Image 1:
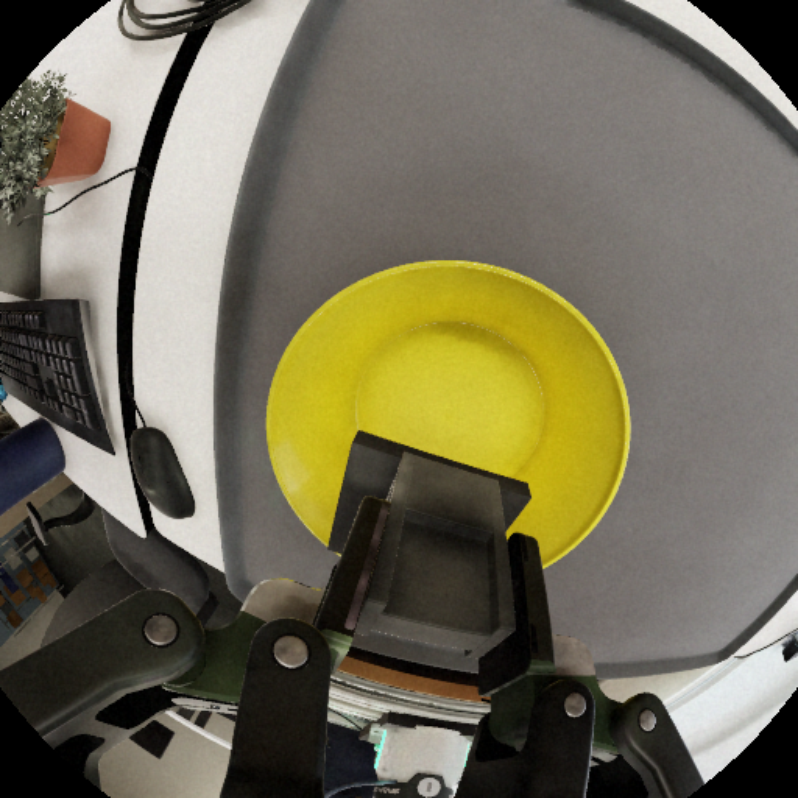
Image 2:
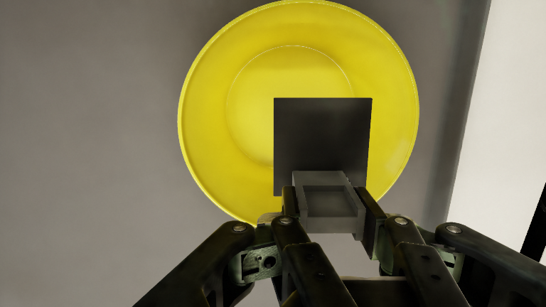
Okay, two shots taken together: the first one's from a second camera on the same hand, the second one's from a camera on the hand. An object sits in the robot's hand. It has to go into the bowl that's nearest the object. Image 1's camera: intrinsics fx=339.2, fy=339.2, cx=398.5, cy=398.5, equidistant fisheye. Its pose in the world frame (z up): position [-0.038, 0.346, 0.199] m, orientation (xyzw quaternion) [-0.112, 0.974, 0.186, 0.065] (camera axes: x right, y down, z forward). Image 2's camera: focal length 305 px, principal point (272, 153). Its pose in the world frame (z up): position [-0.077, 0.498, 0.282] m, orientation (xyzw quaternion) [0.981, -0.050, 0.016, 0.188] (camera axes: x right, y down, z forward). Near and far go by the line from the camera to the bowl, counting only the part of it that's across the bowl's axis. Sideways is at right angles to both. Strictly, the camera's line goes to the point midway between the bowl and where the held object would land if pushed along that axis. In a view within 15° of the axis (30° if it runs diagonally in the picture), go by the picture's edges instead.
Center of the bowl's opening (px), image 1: (444, 468)
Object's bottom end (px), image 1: (417, 521)
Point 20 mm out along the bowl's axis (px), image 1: (442, 495)
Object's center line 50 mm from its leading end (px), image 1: (396, 647)
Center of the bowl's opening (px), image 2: (300, 133)
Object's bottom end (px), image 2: (319, 146)
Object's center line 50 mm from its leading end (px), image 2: (336, 177)
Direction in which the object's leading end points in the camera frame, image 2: [-0.01, -0.31, 0.95]
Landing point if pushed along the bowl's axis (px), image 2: (310, 129)
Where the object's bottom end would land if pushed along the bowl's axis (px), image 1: (427, 468)
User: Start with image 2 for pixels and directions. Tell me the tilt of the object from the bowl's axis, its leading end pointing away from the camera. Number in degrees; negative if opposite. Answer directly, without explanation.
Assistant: +4
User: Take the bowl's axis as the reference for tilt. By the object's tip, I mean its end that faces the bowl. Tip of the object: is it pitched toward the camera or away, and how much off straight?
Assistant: Away, 4°
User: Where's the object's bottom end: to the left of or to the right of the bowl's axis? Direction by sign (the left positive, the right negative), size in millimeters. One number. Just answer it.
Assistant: -8.0
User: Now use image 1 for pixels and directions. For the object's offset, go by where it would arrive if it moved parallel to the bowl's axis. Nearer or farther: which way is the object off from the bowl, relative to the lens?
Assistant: Farther
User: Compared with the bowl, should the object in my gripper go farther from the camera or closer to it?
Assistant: It should go closer to the camera.
